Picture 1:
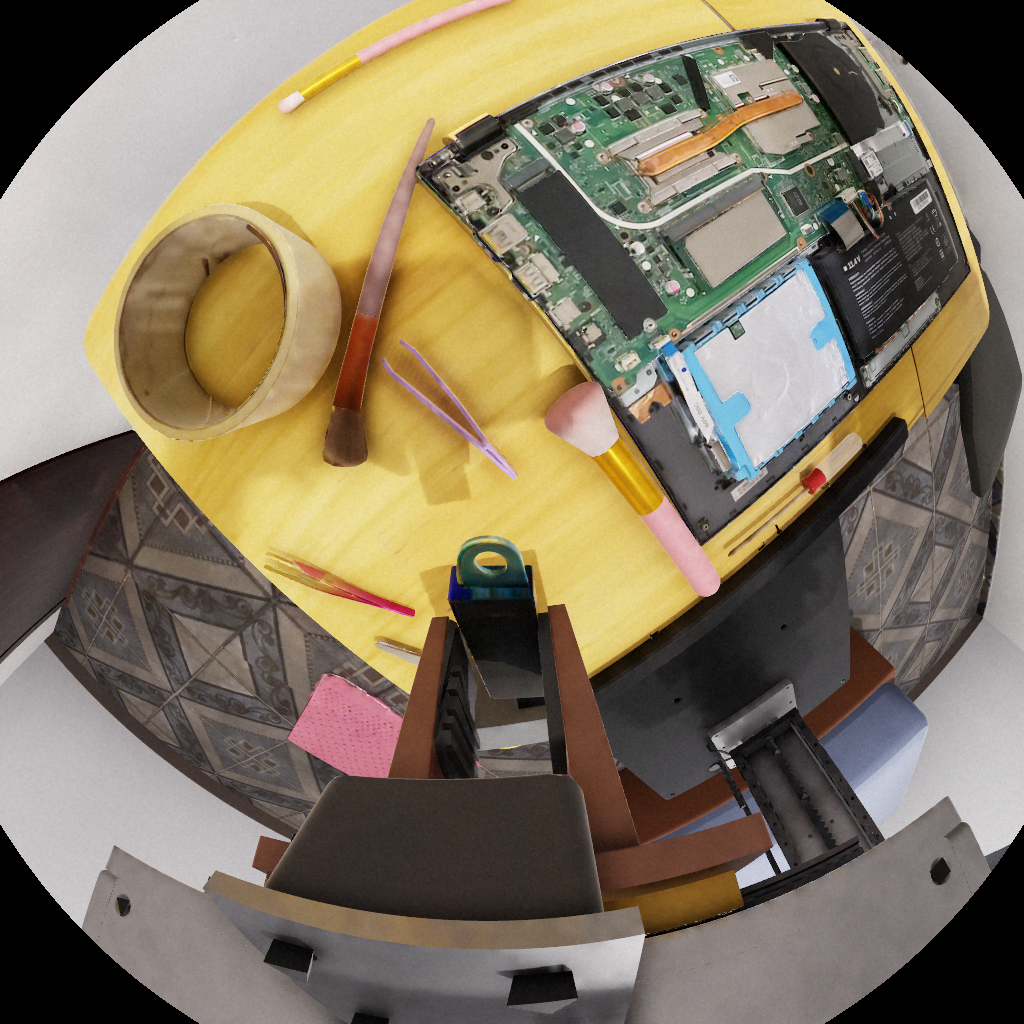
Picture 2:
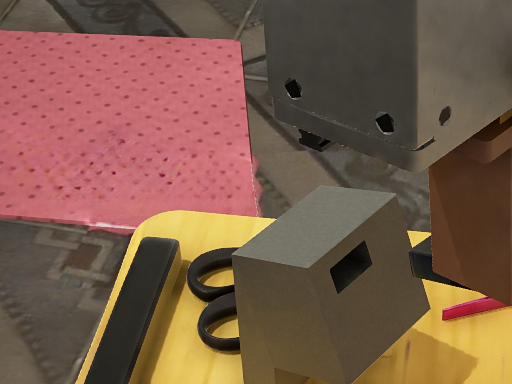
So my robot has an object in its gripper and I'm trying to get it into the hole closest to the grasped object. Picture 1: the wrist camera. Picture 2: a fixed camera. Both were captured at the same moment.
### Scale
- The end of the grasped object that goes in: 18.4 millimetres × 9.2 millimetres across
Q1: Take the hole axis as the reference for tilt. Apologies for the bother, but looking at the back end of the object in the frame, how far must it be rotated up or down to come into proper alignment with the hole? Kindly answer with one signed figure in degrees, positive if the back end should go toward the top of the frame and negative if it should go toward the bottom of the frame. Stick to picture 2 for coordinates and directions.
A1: +3°
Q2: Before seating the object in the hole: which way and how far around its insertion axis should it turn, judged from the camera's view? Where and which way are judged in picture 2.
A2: counterclockwise 7°
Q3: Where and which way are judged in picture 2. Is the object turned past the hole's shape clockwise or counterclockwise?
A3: clockwise
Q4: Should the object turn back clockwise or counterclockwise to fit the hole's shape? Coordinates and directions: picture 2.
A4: counterclockwise
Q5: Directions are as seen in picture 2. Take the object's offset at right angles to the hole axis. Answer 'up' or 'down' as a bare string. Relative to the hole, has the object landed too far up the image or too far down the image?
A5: up
